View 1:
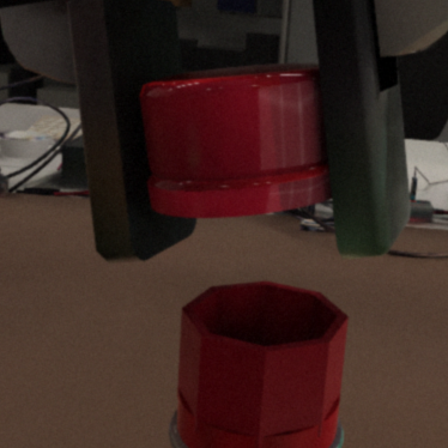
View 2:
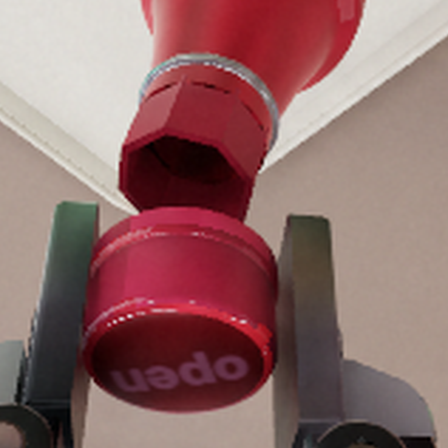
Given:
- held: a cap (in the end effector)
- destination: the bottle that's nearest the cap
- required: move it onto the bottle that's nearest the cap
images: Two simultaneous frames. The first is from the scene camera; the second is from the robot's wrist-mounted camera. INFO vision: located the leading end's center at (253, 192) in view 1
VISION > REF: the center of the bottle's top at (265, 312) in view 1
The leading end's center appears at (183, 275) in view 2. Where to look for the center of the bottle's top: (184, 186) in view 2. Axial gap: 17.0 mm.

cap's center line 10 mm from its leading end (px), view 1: (245, 123)
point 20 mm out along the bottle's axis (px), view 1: (276, 179)
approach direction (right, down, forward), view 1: [-0.09, 0.97, 0.21]
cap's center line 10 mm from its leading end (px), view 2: (180, 326)
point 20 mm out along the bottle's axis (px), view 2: (153, 273)
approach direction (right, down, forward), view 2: [0.19, -0.74, 0.65]
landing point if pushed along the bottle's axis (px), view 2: (207, 202)
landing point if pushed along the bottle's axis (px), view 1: (245, 301)

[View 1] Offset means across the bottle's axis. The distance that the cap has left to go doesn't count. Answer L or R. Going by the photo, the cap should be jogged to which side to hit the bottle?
R

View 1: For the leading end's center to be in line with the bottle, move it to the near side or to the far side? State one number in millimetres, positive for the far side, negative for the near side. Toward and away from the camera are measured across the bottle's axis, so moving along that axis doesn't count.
-3.6

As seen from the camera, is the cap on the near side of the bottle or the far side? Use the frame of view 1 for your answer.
far

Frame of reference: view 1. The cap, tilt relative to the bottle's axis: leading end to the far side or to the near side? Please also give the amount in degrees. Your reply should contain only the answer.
3.1 degrees to the near side

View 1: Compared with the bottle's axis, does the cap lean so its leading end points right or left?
right
